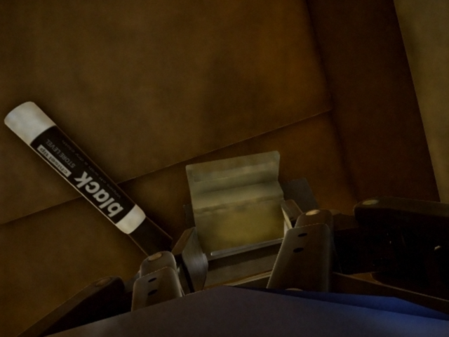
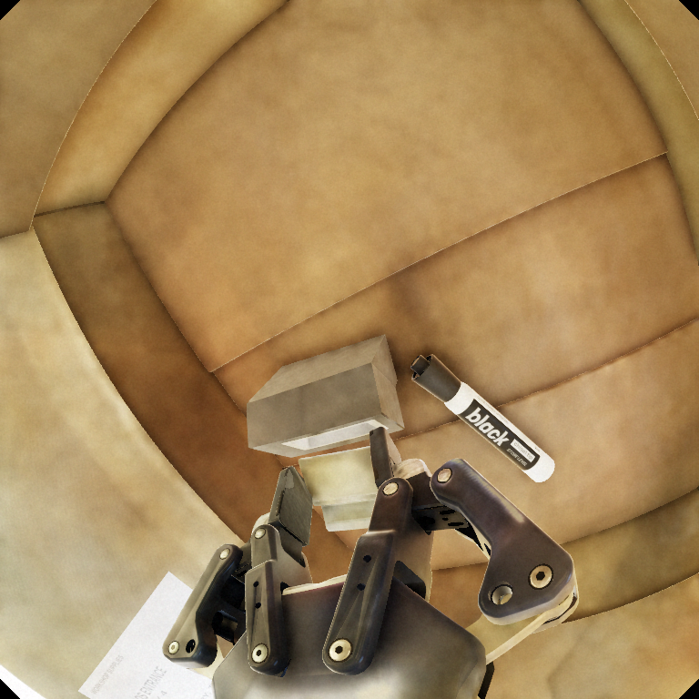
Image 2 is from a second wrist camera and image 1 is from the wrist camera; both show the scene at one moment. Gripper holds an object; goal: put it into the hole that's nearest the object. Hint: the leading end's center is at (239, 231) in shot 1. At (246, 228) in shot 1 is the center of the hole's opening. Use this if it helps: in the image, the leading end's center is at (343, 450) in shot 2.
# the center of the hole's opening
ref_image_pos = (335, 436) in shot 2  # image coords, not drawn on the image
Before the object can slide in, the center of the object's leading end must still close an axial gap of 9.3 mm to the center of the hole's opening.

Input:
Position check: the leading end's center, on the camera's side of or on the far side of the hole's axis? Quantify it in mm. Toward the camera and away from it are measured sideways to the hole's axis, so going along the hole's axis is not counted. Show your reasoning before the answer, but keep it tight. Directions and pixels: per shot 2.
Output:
Shot 2: leading end at (343, 450), hole at (335, 436)
Shot 1: leading end at (239, 231), hole at (246, 228)
Let g be the gap along the axis, d the offset away from shot 2's camera, and s the offset to the right in shot 2
s ≈ 3.1 mm
In shot 2 it looks 7.5 mm out along the axis: 0.97 g + 0.24 d = 7.5
In shot 1 it looks -1.4 mm out along the axis: 0.41 g + 0.91 d + 0.12 s = -1.4
Solving: g = 9.2 mm, d = -6.1 mm
=> Camera's side, 6.1 mm
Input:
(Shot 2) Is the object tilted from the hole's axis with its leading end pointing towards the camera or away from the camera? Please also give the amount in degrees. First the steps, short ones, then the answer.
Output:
If it were straight, the object would be seen about 78° from end-on
It's seen about 91° from end-on
Its rear end leans 91 - 78 = 13° away from the camera, so its leading end points towards the camera
=> Towards, 13°
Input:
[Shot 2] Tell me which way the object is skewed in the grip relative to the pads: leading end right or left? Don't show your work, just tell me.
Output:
Right
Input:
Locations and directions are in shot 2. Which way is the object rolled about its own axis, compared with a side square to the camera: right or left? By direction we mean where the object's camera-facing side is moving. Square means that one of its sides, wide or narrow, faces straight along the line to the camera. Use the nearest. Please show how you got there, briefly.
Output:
Across its leading end, its midline runs from (305, 457) to (384, 442)
Square to the camera, that would run from (301, 458) to (385, 442)
So it's rolled about 21° left
=> Left
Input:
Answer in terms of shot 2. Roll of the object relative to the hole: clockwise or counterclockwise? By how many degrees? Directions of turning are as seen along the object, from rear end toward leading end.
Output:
Clockwise, 2°
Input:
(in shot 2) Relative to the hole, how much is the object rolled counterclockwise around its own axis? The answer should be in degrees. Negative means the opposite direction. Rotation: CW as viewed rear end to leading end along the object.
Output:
-2
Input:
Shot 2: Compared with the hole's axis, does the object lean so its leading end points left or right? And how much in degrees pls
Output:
Left, 2°
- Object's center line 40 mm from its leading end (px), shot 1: (237, 175)
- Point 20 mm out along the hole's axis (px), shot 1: (246, 212)
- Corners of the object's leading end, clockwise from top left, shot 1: (196, 224), (273, 210), (284, 238), (200, 255)
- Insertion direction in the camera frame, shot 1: [0.05, 0.58, 0.82]
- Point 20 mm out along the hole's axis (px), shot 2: (340, 473)
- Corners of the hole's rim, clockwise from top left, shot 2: (289, 442), (366, 422), (380, 430), (309, 448)
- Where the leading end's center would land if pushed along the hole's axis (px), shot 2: (340, 433)
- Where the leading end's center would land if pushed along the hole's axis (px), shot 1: (239, 238)
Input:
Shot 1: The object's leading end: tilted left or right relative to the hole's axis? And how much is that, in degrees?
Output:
0°
